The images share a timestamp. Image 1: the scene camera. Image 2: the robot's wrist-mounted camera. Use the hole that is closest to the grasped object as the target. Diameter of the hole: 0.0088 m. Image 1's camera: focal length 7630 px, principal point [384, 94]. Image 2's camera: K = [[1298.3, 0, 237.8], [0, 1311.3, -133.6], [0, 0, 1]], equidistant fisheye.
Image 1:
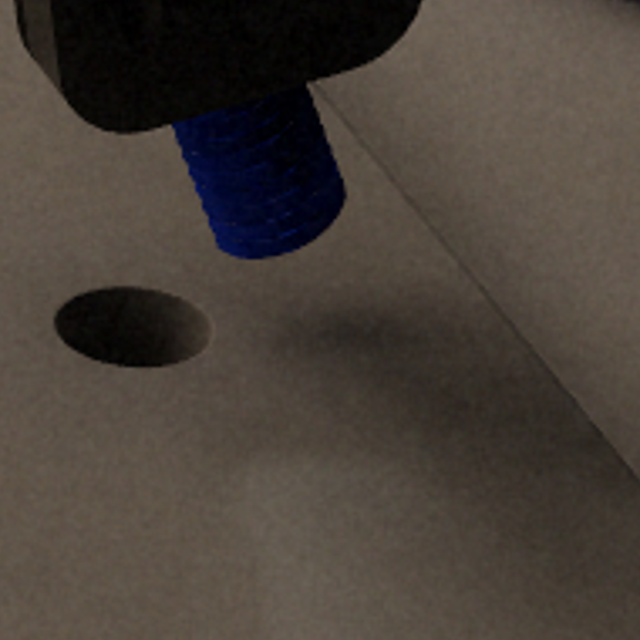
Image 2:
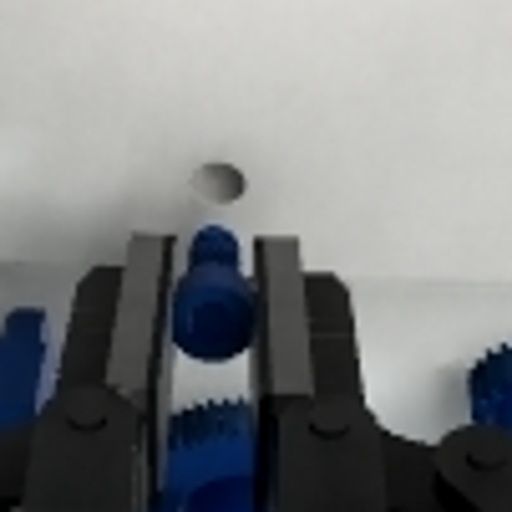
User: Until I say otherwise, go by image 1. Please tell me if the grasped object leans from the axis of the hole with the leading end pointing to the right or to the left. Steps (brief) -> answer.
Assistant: Leading end at [280, 215]
10 mm back along its center line: [230, 81]
If it were straight, that would be at [294, 64]
The difference has a component of 62.4 px to the left
At about 17.36 px/mm, that's 62.4 / 17.36 = 3.6 mm
Its tail end leans asin(3.6 / 10) = 21° that way, so its leading end points to the right
Answer: right

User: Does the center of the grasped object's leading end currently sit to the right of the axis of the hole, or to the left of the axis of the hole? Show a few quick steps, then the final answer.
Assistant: Leading end at [280, 215], hole at [134, 325]
Gap along the axis ≈ 6.1 mm
Pushed straight in, it lands at [272, 306]
Its miss has a component of 136.6 px to the right
Scale that way ≈ 17.11 px/mm
Offset = 136.6 / 17.11 = 8.0 mm
Answer: right

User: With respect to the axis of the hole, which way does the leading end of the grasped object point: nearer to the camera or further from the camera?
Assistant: further

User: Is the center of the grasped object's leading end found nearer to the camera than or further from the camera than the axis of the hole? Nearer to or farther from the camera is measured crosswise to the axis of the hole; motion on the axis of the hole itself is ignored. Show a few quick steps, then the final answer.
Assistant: Image 1: leading end at [280, 215], hole at [134, 325]
Image 2: leading end at [215, 248], hole at [217, 184]
Let g be the gap along the axis, d the offset away from image 1's camera, and s the offset to the right in image 1
s ≈ 8.0 mm
In image 1 it looks 7.1 mm out along the axis: 0.86 g + 0.5 d - 0.01 s = 7.1
In image 2 it looks 0.3 mm across the axis (right is positive): 0.93 d - 0.37 s = 0.3
Solving: g = 6.3 mm, d = 3.5 mm
Answer: further
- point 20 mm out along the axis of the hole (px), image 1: [158, 23]
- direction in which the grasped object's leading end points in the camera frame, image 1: [0.28, 0.78, 0.56]
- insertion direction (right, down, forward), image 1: [-0.08, 0.88, 0.48]
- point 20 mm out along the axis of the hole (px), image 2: [211, 273]
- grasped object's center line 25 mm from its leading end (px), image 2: [213, 315]
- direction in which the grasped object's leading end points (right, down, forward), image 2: [-0.01, -0.11, 0.99]
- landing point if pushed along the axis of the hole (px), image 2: [216, 222]

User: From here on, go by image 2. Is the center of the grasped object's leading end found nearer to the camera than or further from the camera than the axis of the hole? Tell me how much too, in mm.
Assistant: further, 8.7 mm
